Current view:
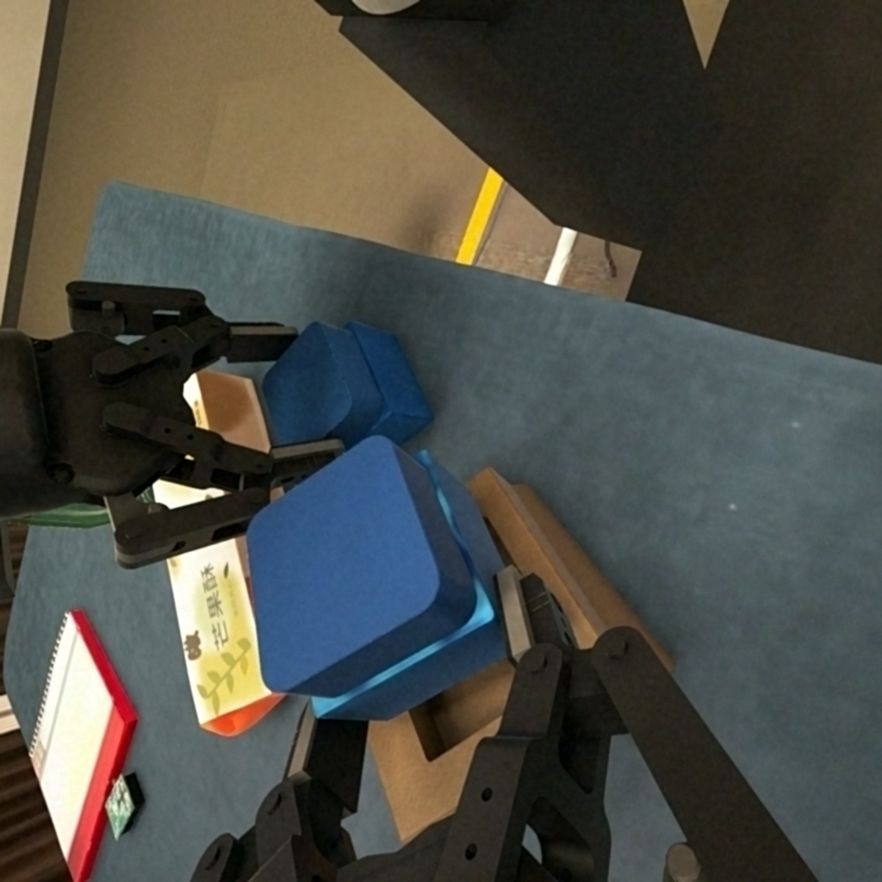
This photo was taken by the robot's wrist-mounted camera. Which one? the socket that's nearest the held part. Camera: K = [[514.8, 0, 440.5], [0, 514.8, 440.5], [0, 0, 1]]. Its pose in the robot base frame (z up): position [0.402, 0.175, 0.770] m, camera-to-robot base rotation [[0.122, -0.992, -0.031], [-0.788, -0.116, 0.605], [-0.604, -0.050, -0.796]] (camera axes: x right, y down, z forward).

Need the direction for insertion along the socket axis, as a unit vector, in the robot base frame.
[-0.35, 0.05, -0.93]
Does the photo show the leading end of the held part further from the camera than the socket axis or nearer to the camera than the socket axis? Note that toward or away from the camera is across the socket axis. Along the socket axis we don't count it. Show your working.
Leading end at (429, 597), socket at (459, 630)
Gap along the axis ≈ 16.7 mm
Pushed straight in, it lands at (450, 603)
Its miss has a component of 14.7 px further from the camera
Scale that way ≈ 2.25 px/mm
Offset = 14.7 / 2.25 = 6.5 mm
So: further
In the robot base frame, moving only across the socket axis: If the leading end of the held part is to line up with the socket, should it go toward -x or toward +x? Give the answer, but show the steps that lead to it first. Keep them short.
Move toward the bottom of the picture ≈ 9.0 mm, along [-0.93, -0.10, 0.35]
Move further from the camera ≈ -6.5 mm, along [-0.07, 0.99, 0.08]
x: 9.0 × -0.93 + -6.5 × -0.07 = -7.9 mm
So: -x
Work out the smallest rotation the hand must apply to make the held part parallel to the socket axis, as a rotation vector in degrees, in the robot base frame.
[1, -3, 0]
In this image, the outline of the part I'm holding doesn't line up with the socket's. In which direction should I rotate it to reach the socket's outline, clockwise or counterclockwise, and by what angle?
Counterclockwise, 5°.
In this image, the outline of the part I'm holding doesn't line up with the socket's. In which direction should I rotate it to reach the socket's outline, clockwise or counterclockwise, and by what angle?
Counterclockwise, 5°.
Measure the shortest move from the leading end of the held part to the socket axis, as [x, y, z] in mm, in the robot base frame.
[-7.9, -7.4, 2.6]
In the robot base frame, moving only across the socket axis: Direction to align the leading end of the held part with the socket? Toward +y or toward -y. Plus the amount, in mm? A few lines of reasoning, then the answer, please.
Move toward the bottom of the picture ≈ 9.0 mm, along [-0.93, -0.10, 0.35]
Move further from the camera ≈ -6.5 mm, along [-0.07, 0.99, 0.08]
y: 9.0 × -0.1 + -6.5 × 0.99 = -7.3 mm
So: -y, 7.3 mm
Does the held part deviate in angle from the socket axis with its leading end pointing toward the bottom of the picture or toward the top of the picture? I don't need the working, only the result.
down
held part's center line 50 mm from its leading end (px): (348, 561)
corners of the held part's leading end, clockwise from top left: (345, 565), (469, 487), (540, 638), (383, 723)
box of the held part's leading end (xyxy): [345, 487, 540, 723]
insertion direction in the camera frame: [0.48, 0.39, 0.79]
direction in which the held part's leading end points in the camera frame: [0.47, 0.45, 0.76]
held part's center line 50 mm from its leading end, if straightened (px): (346, 571)
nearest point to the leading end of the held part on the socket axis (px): (438, 626)
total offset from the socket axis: 11.1 mm
